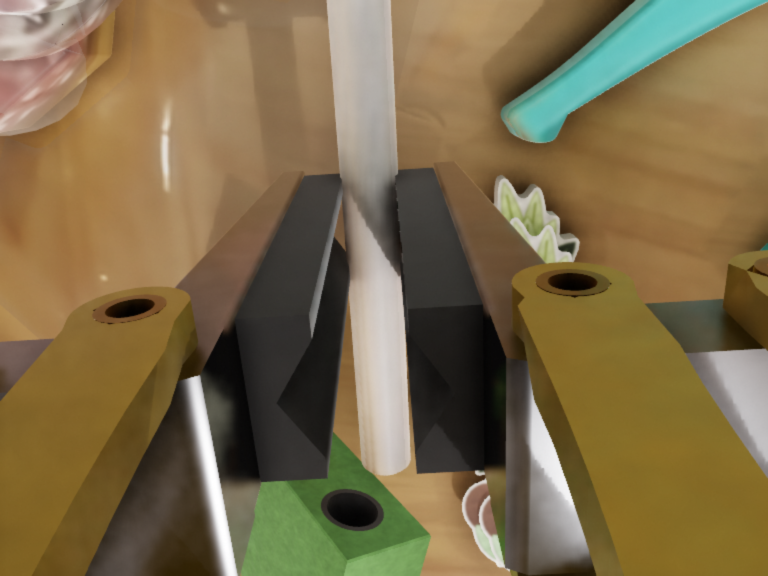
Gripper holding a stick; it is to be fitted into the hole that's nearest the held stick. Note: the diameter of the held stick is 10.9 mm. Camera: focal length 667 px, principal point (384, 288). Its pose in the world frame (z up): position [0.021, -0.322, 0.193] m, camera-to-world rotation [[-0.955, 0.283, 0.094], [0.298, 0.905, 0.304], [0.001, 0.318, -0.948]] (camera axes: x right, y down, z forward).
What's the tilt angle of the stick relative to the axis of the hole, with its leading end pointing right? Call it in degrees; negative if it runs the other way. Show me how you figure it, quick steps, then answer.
Leading end at (386, 462)
50 mm back along its center line: (373, 250)
If it were straight, that would be at (438, 251)
The difference has a component of 62.6 px left
At about 5.01 px/mm, that's 62.6 / 5.01 = 12.5 mm
Its rear end leans asin(12.5 / 50) = 14° that way, so its leading end points right
=> +14
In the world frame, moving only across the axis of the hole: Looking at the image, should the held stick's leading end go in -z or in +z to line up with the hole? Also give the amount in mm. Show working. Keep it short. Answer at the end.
Move right ≈ -4.9 mm, along [-0.87, 0.49, 0.12]
Move away from the camera ≈ -3.8 mm, along [-0.11, 0.06, -0.99]
z: -4.9 × 0.12 + -3.8 × -0.99 = 3.2 mm
=> 3.2 mm +z
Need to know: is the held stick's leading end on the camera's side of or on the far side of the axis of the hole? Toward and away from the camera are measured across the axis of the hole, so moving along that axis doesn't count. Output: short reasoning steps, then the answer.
Leading end at (386, 462), hole at (352, 509)
Gap along the axis ≈ 11.6 mm
Pushed straight in, it lands at (375, 504)
Its miss has a component of 10.2 px away from the camera
Scale that way ≈ 2.73 px/mm
Offset = 10.2 / 2.73 = 3.7 mm
=> Far side
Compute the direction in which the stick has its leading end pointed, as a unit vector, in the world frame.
[0.25, 0.97, -0.05]
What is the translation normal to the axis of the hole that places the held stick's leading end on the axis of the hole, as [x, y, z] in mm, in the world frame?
[4.6, -2.6, 3.1]
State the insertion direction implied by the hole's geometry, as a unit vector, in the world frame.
[0.49, 0.87, 0.00]
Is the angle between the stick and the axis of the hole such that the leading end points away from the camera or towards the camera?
Away
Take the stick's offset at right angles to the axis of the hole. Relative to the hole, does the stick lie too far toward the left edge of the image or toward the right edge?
It lies too far toward the right edge.
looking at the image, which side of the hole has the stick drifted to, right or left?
right
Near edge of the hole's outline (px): (348, 525)
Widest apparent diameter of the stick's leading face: 49 px
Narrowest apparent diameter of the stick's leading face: 29 px
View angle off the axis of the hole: 53 deg
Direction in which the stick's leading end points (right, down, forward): [0.05, 0.93, 0.36]
